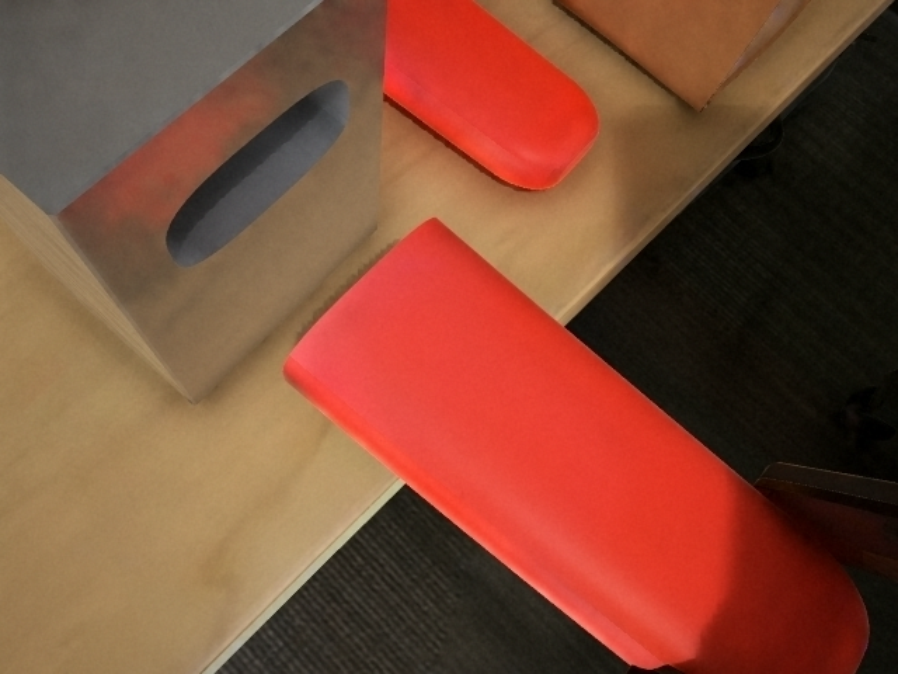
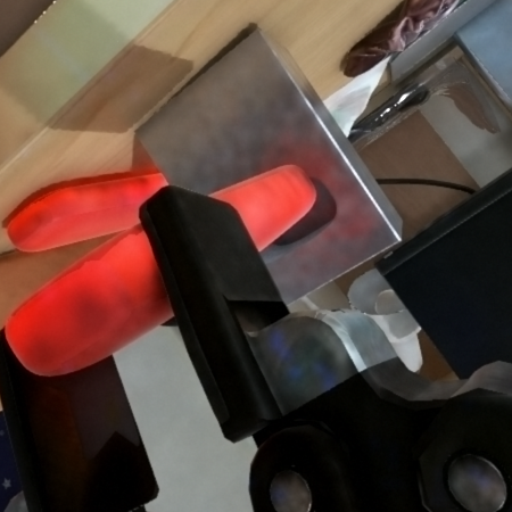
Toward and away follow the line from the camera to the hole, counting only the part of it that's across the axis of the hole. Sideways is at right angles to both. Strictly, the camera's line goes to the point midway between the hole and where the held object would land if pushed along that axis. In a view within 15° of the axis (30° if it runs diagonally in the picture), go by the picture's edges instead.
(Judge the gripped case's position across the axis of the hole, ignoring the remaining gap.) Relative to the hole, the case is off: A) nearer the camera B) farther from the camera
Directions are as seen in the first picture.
B
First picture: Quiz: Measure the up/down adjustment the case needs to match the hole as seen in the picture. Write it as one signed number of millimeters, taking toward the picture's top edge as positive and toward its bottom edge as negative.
+6.2 mm
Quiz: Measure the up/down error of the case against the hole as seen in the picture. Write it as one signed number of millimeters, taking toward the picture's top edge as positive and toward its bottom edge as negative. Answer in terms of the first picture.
-6.2 mm
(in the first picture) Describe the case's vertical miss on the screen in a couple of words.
Too far down
